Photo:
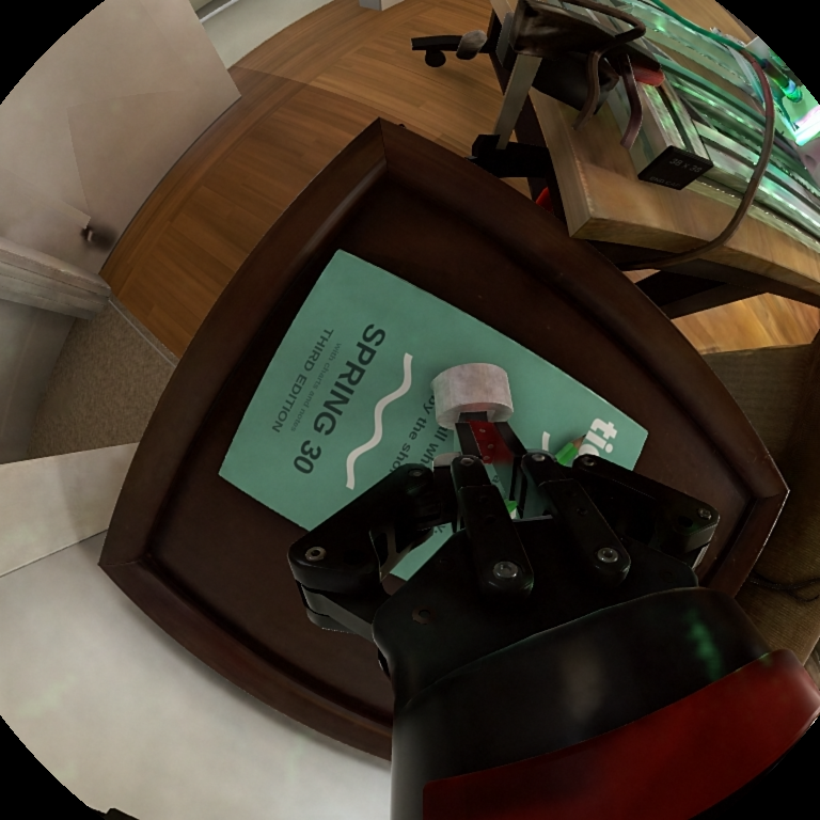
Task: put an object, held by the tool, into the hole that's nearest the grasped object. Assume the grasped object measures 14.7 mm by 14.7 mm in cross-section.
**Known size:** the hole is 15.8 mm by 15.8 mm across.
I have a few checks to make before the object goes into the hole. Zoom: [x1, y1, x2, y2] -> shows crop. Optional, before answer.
[420, 380, 530, 490]
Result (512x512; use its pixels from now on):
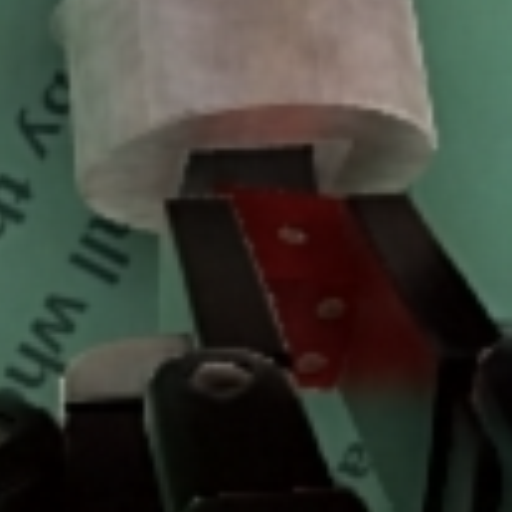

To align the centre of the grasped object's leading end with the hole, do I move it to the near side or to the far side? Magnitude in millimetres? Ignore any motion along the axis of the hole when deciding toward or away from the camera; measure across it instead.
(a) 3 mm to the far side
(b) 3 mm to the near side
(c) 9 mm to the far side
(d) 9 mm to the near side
d

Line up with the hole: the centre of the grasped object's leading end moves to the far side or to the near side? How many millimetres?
9 mm to the near side

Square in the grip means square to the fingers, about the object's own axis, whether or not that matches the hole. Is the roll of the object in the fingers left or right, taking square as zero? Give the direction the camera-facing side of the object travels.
Right

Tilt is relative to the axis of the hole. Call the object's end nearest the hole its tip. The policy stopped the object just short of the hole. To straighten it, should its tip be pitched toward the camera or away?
Its tip should be pitched toward the camera.

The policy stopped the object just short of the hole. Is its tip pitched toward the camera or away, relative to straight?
Its tip is pitched away from the camera.

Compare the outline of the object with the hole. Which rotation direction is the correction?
Counterclockwise

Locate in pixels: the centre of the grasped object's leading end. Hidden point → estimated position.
(264, 243)

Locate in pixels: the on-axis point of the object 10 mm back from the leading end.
(279, 305)

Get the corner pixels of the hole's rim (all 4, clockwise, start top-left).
(189, 150), (346, 142), (319, 198), (175, 206)

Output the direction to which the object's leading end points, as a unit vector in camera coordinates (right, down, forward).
[-0.01, -0.59, 0.81]

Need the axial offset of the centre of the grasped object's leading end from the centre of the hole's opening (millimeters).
4

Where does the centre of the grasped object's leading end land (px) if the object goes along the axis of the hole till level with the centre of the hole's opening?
(259, 205)
